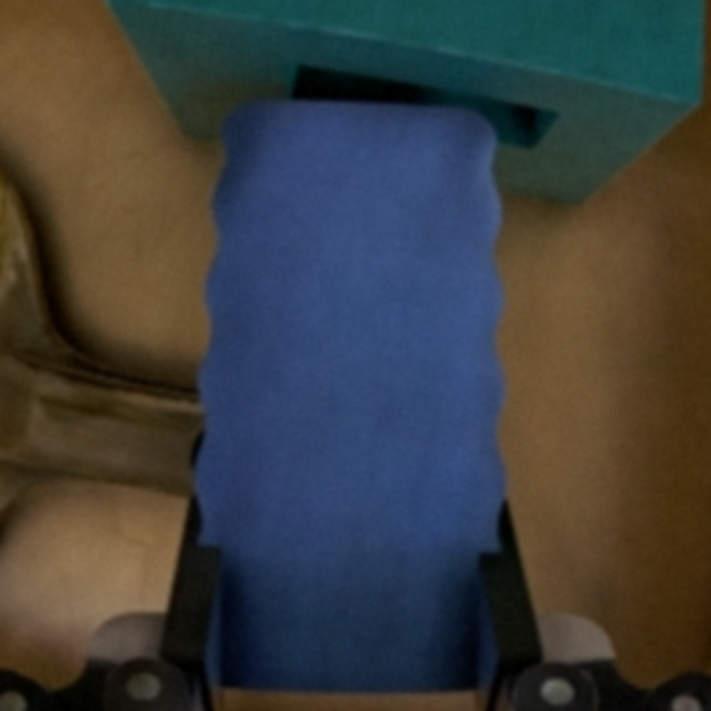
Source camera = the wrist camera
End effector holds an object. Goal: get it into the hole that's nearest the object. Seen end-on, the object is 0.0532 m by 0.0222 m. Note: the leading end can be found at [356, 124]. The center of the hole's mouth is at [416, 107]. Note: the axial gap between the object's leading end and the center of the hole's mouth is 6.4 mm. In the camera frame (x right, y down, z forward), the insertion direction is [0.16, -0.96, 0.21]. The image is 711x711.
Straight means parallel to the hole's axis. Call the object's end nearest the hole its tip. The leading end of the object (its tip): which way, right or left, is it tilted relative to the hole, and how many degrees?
Left, 8°
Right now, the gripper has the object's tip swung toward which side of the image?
Left
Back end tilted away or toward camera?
toward
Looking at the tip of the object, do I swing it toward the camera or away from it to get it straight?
Toward
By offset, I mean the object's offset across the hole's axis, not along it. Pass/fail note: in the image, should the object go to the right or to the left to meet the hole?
To the right
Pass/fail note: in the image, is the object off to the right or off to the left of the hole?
Off to the left
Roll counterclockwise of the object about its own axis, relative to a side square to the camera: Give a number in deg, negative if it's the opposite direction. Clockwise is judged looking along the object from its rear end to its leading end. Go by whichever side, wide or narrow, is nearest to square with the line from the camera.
-1
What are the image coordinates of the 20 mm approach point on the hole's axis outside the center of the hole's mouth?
[400, 199]
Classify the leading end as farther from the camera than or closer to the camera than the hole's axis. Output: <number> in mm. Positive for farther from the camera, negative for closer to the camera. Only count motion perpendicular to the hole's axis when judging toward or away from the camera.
-1.3
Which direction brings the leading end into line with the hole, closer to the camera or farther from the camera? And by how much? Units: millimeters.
farther, 1.3 mm
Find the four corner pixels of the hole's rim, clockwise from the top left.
[281, 61], [560, 112], [533, 149], [289, 105]
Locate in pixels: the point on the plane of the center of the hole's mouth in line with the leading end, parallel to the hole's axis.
[362, 95]
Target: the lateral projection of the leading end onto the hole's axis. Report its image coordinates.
[411, 136]
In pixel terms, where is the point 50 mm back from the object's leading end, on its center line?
[349, 372]
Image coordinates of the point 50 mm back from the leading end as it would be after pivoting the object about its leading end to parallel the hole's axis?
[311, 371]
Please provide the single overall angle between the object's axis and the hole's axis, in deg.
10°
